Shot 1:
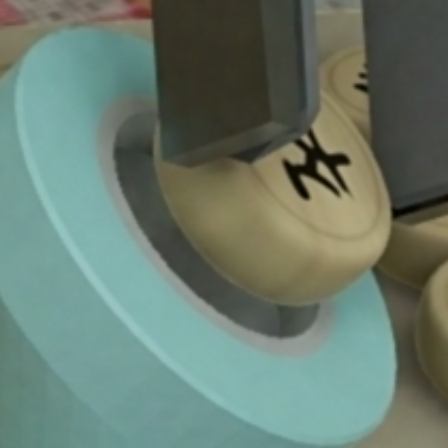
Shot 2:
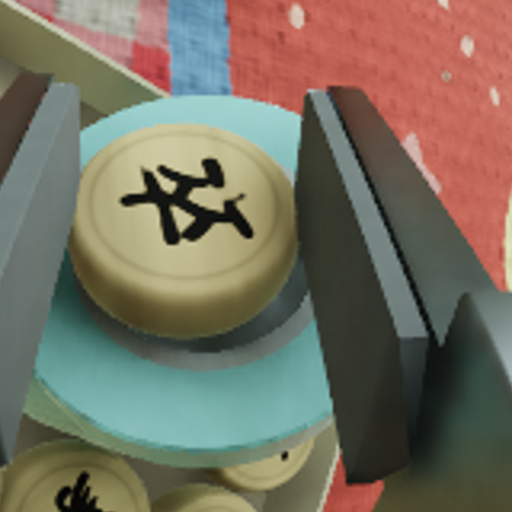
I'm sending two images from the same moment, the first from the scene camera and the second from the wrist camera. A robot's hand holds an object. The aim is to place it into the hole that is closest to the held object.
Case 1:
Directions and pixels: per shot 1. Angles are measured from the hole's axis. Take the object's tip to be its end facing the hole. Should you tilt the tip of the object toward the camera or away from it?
toward

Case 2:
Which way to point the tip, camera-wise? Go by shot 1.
Toward the camera.

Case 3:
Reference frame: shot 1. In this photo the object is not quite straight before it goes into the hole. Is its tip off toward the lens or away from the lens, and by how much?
Away from the lens, 7°

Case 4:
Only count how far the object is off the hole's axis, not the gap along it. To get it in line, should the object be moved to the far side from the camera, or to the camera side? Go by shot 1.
To the camera side, 3.3 mm.

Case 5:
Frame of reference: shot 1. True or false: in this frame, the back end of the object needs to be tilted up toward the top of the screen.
True

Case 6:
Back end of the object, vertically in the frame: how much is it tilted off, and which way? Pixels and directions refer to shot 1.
2°, down
